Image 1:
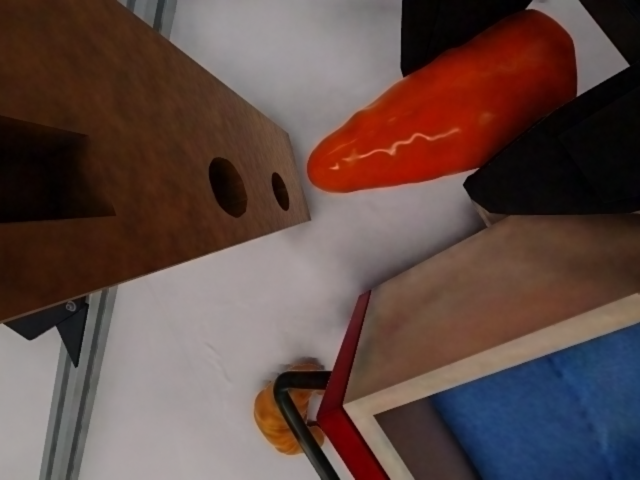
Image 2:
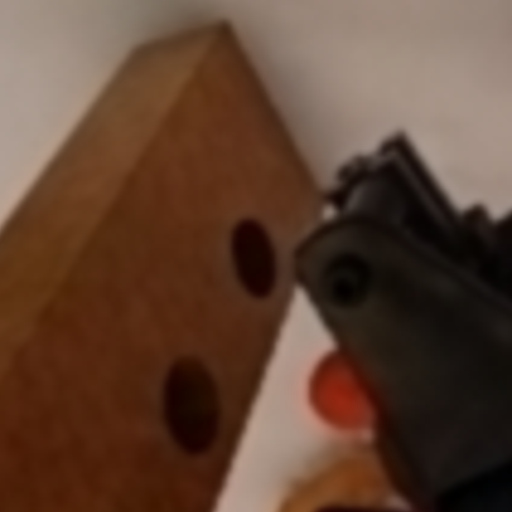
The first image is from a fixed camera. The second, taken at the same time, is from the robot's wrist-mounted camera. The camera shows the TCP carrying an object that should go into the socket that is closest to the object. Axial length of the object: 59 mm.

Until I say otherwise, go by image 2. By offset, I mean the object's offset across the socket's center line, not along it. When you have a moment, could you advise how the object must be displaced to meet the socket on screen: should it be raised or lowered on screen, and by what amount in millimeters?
Raised, 3.0 mm
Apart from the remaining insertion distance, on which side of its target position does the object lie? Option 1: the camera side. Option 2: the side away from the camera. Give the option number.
2
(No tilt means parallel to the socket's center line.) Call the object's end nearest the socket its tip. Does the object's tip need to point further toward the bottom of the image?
No
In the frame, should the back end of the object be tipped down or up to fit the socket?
down
